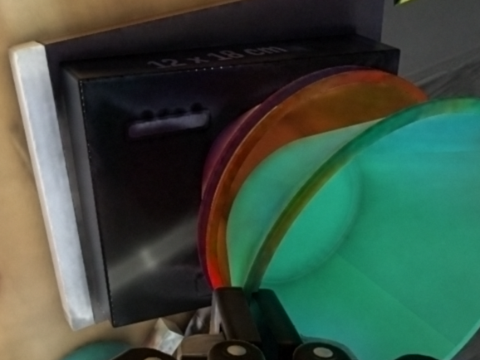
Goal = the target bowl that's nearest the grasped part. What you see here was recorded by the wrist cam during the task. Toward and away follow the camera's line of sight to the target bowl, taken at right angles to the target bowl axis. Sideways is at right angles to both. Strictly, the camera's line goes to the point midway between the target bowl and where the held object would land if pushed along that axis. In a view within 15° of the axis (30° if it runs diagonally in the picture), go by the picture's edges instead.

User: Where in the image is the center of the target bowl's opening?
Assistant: [335, 218]

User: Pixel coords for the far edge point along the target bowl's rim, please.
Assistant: [406, 264]

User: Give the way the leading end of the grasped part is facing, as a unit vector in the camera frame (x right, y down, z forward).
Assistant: [-0.41, -0.47, 0.78]

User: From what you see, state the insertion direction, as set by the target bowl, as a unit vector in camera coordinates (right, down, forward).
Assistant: [-0.36, -0.44, 0.82]

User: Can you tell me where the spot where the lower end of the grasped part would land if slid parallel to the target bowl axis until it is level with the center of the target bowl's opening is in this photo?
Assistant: [288, 209]

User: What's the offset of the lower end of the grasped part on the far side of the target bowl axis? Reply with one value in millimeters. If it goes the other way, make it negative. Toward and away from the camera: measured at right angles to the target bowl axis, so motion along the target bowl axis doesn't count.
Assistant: -24.8

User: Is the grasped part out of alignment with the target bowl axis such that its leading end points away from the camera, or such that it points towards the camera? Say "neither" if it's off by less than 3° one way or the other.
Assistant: towards

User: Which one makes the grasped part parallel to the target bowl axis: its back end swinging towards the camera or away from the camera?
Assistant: towards

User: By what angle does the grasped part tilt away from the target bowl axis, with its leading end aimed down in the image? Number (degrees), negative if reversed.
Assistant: -0.8

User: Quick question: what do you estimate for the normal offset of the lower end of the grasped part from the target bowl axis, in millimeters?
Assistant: 25.9 mm
